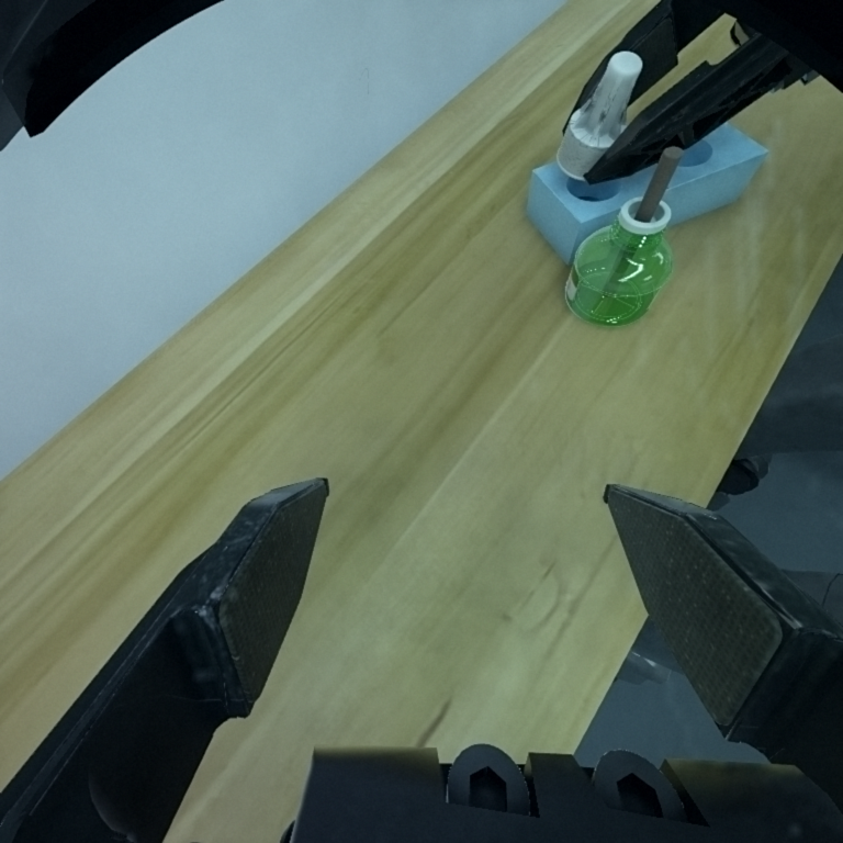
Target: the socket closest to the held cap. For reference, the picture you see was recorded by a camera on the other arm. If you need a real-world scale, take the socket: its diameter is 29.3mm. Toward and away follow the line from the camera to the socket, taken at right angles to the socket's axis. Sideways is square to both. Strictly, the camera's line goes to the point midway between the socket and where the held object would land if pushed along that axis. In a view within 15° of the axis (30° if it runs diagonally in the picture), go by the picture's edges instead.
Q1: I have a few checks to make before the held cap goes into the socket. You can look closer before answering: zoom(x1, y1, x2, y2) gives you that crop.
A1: zoom(470, 0, 710, 240)
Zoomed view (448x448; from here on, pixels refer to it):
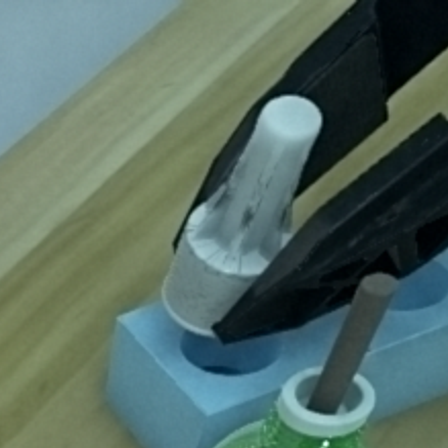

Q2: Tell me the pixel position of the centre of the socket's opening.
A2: (231, 343)

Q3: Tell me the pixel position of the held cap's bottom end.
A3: (212, 298)

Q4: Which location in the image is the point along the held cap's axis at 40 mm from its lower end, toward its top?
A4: (287, 127)

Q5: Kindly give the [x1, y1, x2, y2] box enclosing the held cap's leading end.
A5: [161, 260, 263, 337]

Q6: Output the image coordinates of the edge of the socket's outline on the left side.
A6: (180, 338)

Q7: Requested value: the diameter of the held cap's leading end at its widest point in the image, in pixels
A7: 103 px

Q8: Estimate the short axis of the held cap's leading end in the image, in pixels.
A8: 76 px

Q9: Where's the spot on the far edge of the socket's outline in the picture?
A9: (239, 312)

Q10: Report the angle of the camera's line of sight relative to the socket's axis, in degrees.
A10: 58 deg

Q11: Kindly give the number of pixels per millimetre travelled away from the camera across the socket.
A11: 2.2

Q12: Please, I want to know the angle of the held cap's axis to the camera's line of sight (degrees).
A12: 54 deg

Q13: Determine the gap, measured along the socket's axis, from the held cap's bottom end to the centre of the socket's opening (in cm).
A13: 1.38 cm

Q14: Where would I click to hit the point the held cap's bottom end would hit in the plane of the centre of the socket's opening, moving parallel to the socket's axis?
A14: (199, 347)

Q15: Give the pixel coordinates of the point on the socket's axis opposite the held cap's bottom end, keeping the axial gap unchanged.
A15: (246, 294)

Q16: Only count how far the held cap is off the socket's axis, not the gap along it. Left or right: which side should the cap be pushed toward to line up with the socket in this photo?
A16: right

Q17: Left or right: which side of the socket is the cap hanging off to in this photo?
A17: left

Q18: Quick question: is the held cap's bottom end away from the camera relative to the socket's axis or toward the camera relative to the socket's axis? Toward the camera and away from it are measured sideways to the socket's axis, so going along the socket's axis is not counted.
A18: toward

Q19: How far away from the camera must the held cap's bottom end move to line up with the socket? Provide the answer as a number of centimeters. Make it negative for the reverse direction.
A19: 0.32

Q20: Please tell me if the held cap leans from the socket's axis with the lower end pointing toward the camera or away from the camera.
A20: away

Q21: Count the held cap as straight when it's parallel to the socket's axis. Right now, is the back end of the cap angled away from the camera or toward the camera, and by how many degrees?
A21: Toward the camera, 6 degrees

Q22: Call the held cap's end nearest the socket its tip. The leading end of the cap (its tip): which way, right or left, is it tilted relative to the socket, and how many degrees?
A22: Left, 9°
